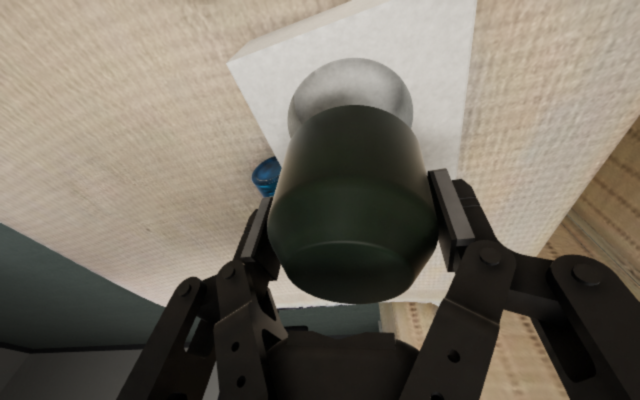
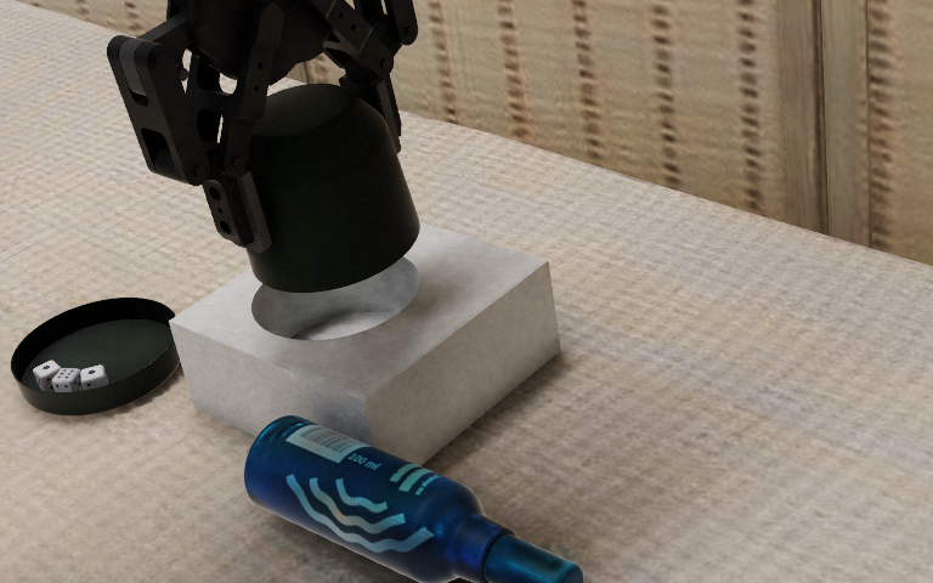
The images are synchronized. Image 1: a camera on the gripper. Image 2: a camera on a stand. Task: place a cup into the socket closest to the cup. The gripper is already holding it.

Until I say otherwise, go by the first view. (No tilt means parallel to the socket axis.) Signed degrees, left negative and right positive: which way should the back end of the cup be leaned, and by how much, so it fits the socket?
+4°
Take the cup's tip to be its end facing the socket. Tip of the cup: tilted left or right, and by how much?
Right by 4°
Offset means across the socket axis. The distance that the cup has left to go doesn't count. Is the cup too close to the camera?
No.
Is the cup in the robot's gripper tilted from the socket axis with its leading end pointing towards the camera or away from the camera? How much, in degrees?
1 degree away
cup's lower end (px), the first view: [350, 170]
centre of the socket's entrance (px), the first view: [348, 127]
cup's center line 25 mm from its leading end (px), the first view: [349, 201]
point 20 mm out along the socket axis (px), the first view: [350, 144]
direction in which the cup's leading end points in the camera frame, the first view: [0.11, -0.70, 0.70]
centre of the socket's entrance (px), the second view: [335, 291]
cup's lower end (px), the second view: [335, 242]
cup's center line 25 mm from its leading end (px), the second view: [320, 194]
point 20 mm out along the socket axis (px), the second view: [327, 254]
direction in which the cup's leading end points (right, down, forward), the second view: [0.21, 0.82, 0.54]
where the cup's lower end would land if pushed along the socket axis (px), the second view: [348, 300]
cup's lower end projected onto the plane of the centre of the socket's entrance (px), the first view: [348, 142]
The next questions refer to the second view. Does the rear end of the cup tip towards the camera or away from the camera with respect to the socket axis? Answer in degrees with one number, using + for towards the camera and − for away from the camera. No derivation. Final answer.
1
